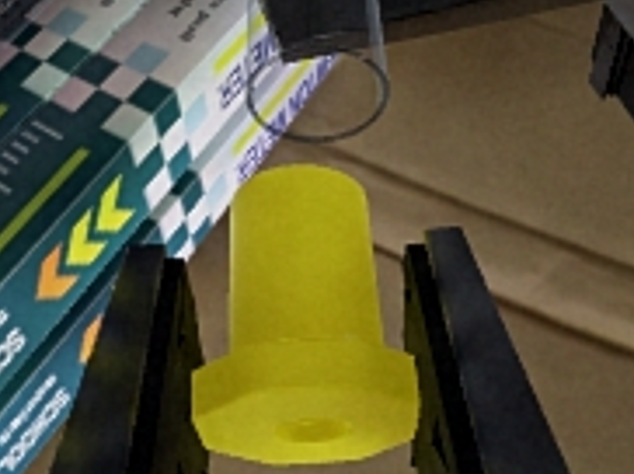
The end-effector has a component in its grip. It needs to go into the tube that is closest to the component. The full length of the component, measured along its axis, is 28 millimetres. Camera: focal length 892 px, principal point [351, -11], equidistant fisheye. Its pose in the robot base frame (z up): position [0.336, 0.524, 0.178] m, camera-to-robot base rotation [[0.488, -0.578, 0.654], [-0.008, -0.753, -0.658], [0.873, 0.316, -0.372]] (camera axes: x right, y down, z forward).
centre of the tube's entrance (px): [317, 98]
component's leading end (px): [298, 202]
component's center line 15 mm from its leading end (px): [304, 315]
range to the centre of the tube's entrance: 11.6 cm
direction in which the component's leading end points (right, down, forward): [-0.08, -0.68, 0.73]
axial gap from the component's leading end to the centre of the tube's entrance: 16.4 mm
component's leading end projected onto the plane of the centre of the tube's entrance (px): [295, 99]

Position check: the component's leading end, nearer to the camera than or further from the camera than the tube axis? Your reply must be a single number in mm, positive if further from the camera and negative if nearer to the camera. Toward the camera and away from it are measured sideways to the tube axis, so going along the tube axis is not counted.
0.0

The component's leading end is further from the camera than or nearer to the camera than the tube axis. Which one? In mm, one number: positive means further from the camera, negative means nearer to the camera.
0.0

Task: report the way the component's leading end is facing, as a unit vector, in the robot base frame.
[0.83, 0.03, -0.56]

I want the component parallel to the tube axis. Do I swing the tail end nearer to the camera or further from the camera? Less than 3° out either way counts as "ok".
ok

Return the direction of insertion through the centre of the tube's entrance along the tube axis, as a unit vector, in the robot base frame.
[0.84, 0.00, -0.55]
